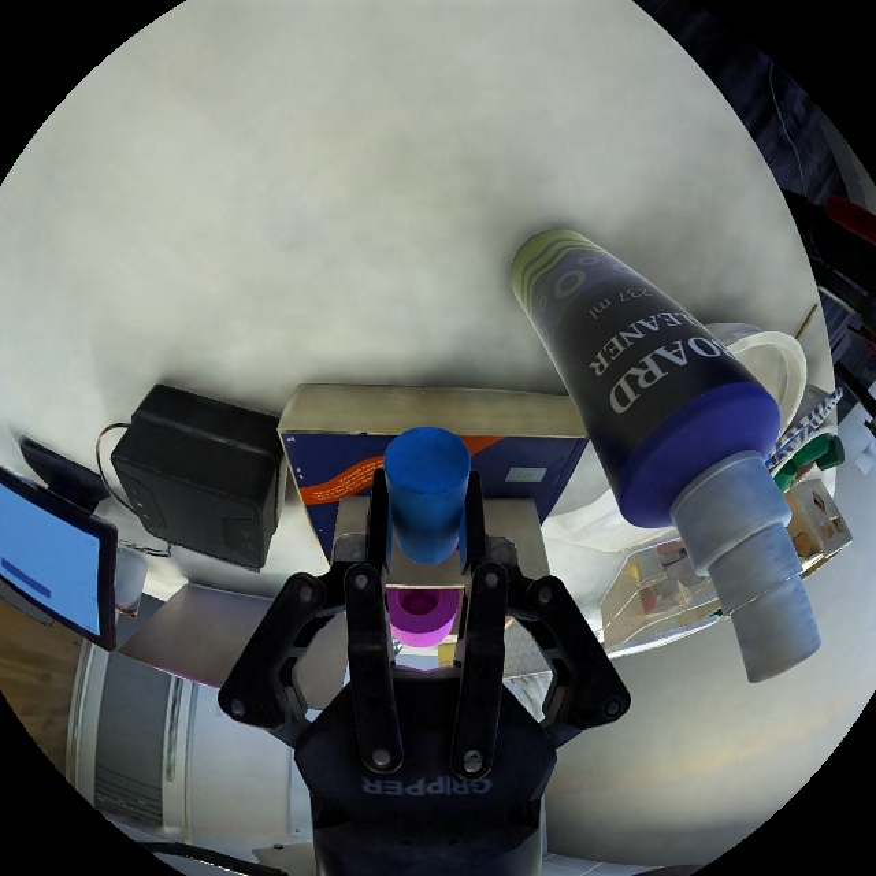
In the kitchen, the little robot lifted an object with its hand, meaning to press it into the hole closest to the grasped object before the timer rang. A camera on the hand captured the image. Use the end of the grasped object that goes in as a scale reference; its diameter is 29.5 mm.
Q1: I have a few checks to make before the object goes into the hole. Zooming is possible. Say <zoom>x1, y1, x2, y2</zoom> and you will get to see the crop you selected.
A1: <zoom>330, 400, 620, 690</zoom>
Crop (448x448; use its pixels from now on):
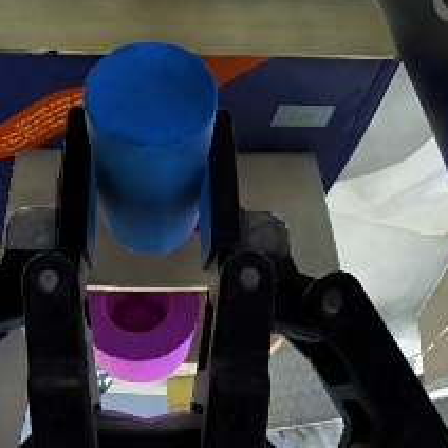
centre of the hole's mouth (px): (137, 302)
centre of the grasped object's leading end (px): (150, 210)
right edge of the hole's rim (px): (170, 301)
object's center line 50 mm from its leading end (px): (149, 115)
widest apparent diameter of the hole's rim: 65 px
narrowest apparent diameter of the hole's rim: 60 px
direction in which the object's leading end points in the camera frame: [-0.02, 0.66, 0.75]
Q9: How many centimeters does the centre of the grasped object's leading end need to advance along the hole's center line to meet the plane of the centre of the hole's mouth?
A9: Unclear from this far: about 9.40 to 12.10 cm. A closer look would settle it.
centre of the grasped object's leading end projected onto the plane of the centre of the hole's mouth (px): (149, 311)
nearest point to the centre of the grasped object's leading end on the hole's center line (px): (132, 197)
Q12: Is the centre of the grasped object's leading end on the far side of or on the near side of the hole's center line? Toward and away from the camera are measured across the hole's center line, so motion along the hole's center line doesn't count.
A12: near side
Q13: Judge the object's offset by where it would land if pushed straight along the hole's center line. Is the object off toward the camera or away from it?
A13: toward
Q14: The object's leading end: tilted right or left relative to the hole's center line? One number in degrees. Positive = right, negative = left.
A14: 1
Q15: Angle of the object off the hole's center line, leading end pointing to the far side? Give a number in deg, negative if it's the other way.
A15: 3
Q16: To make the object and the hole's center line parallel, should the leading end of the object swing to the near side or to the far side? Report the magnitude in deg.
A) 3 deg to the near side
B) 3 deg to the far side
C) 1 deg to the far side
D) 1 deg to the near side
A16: A
